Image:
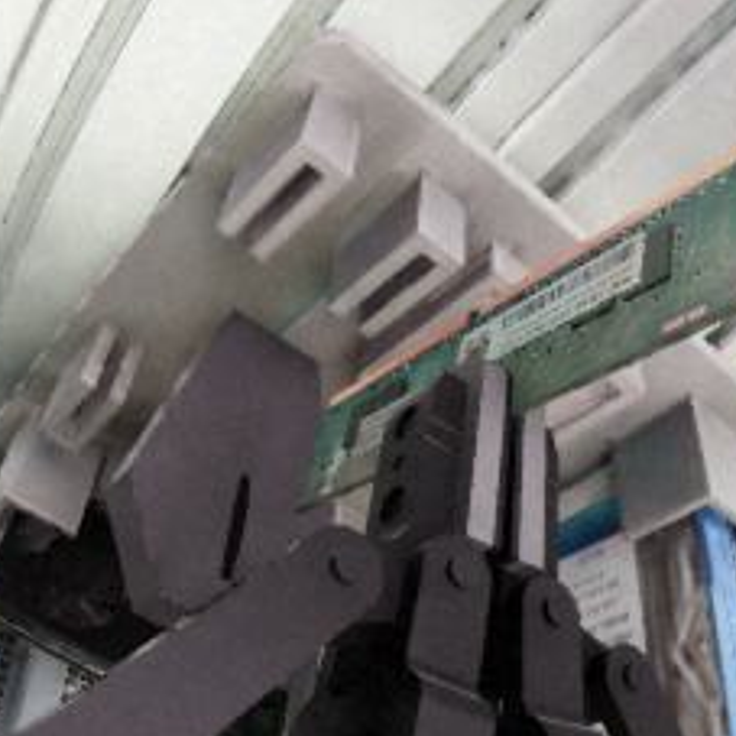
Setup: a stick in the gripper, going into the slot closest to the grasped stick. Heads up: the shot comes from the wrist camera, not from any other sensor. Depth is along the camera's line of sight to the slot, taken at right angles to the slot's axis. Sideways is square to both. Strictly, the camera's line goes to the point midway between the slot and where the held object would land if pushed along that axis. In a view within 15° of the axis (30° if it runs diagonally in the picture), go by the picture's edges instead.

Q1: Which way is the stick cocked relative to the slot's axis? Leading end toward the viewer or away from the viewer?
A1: away

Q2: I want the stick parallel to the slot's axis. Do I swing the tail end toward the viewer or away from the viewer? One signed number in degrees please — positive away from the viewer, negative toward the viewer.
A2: 15

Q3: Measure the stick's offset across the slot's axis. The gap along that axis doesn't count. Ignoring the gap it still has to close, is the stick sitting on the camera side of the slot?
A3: No

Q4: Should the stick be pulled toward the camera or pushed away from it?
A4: pulled

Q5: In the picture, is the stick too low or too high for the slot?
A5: It's too high in the picture.

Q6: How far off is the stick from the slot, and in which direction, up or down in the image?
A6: 3.1 mm up
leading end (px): (312, 456)
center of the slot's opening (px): (237, 525)
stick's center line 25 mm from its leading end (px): (365, 427)
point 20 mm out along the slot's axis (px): (281, 494)
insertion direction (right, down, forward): [-0.70, 0.50, 0.51]
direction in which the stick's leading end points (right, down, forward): [-0.61, 0.34, 0.71]
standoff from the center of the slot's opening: 25.9 mm
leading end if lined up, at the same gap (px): (295, 484)
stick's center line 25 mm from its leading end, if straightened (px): (378, 408)
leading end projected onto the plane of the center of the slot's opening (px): (254, 498)
